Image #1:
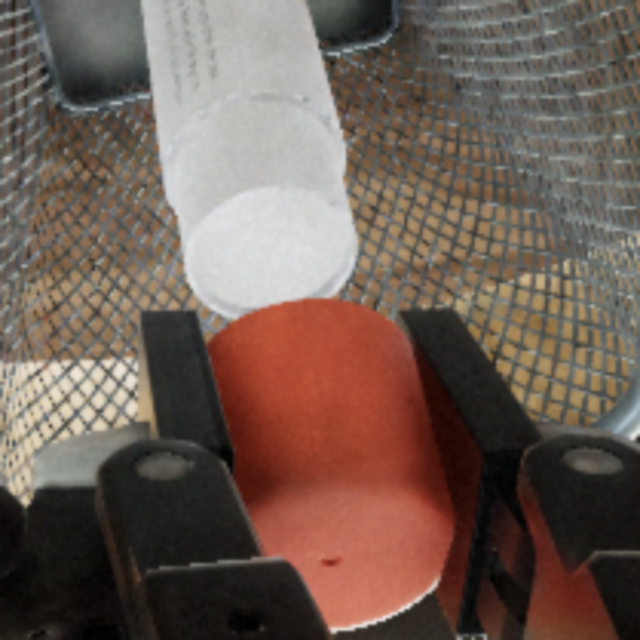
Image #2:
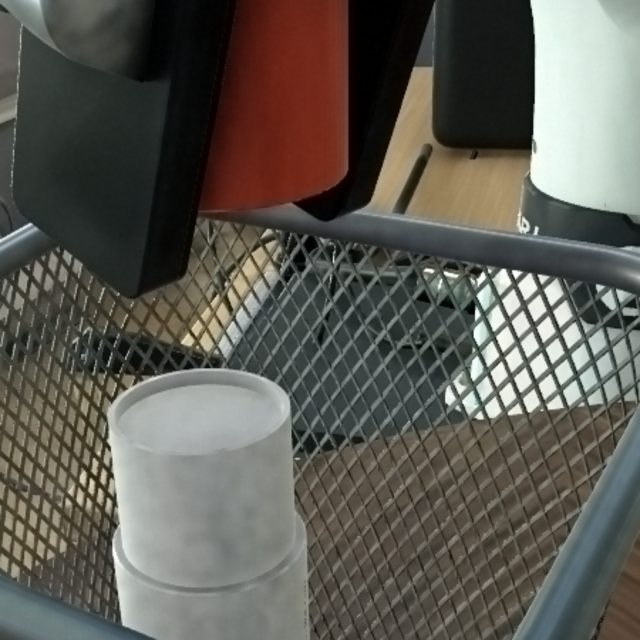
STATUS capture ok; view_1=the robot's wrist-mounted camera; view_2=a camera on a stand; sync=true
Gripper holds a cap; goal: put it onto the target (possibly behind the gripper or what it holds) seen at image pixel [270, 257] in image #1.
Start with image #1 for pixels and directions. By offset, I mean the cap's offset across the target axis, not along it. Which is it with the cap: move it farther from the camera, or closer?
Move it farther from the camera, 6 mm.
